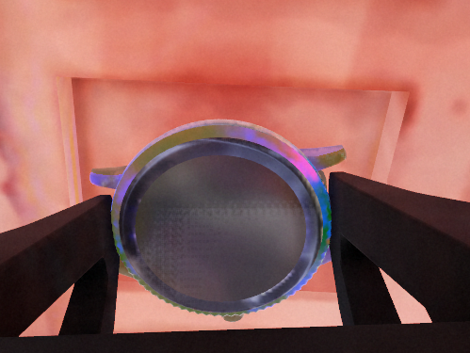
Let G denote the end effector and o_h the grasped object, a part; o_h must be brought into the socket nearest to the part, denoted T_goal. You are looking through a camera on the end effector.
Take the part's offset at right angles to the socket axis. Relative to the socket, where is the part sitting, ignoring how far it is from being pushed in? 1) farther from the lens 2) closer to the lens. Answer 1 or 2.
2
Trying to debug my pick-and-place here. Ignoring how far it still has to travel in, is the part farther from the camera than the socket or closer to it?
Closer
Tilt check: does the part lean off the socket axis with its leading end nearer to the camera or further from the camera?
Further
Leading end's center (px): (221, 204)
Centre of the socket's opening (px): (222, 196)
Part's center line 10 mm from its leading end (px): (219, 229)
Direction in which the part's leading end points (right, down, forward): [0.08, -0.46, 0.88]
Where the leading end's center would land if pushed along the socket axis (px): (221, 183)
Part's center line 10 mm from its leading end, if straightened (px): (219, 237)
